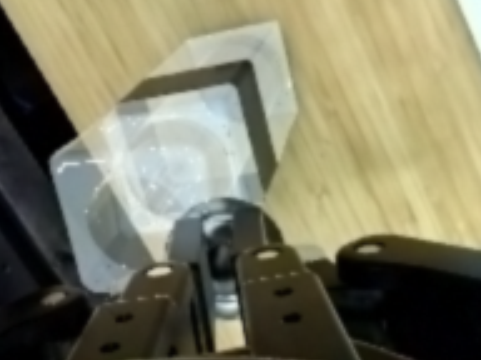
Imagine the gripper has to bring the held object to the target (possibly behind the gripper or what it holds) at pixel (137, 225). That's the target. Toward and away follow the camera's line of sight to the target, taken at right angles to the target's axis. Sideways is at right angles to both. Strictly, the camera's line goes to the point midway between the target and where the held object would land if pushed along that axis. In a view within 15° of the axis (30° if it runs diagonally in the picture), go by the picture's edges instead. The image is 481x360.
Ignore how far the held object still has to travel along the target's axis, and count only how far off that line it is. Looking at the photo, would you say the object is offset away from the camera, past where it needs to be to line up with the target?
No
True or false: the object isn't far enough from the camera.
True
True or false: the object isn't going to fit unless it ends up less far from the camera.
False
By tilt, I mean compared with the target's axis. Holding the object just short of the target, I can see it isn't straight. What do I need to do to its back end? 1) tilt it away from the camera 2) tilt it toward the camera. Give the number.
1
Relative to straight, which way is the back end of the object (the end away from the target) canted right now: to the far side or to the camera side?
Camera side
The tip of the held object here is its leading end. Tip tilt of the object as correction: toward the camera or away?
As correction, the tip should be tilted 28.7° toward the camera.
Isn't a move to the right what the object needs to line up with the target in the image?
No
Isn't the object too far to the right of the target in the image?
Yes
